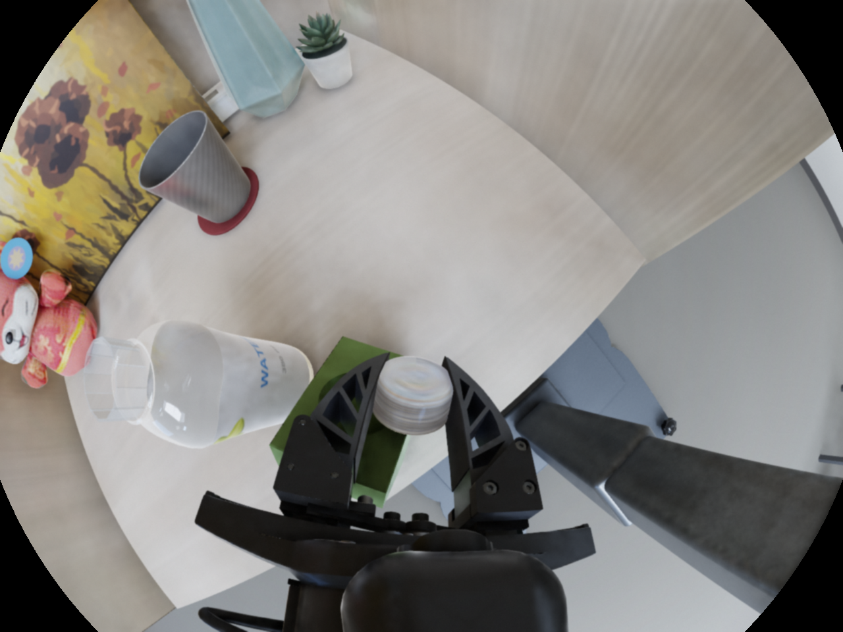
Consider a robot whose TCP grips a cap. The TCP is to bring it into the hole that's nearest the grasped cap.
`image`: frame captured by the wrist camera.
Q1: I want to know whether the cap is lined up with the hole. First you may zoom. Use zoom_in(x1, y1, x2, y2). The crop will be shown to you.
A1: zoom_in(250, 220, 580, 550)
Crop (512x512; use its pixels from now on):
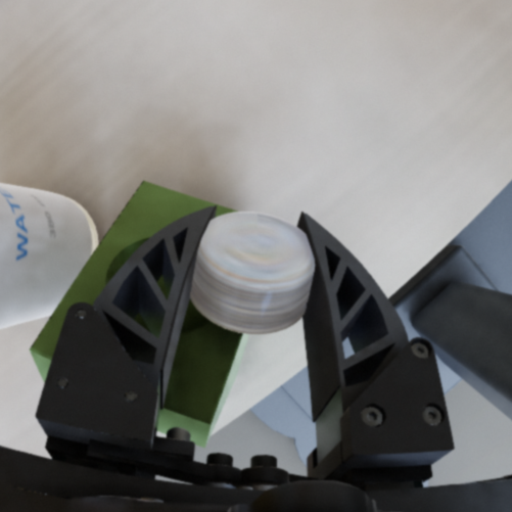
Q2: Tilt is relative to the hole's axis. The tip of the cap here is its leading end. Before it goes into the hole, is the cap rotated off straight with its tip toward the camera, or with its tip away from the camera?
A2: It's rotated with its tip toward the camera.
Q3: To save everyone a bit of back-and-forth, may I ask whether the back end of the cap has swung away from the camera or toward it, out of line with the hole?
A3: Away
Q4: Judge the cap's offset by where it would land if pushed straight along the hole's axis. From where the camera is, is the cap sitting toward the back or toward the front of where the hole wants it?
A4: front
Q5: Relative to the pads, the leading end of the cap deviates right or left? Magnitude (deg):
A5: 0 degrees
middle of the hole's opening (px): (166, 281)
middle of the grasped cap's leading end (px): (248, 291)
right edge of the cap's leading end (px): (307, 298)
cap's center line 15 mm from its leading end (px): (255, 257)
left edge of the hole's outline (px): (107, 271)
